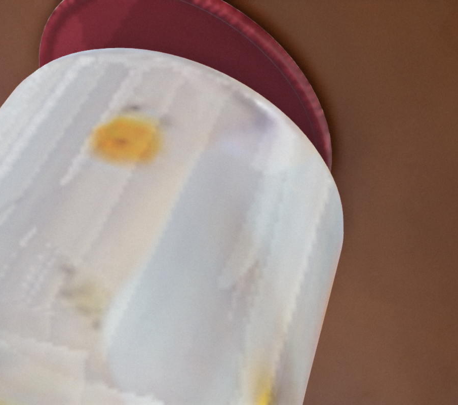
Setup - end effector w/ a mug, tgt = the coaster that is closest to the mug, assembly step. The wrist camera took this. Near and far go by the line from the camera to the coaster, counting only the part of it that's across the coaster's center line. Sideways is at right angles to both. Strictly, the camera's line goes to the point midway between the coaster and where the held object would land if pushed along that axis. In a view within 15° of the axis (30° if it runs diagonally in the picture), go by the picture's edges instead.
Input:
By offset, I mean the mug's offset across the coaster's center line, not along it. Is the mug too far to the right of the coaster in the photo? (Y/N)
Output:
Y
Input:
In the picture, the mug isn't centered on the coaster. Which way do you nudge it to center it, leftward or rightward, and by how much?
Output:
Leftward, 8 mm
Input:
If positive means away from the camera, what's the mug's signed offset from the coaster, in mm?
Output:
-6 mm
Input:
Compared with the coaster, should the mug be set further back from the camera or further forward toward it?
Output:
Further back
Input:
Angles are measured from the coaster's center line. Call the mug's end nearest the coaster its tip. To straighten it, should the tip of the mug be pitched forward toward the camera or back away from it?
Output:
The tip should be pitched forward toward the camera.
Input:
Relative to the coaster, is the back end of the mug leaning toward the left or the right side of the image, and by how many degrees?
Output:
Toward the right side, 7.4 degrees
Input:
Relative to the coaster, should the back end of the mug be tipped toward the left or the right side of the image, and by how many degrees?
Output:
Toward the left side, 7.4 degrees
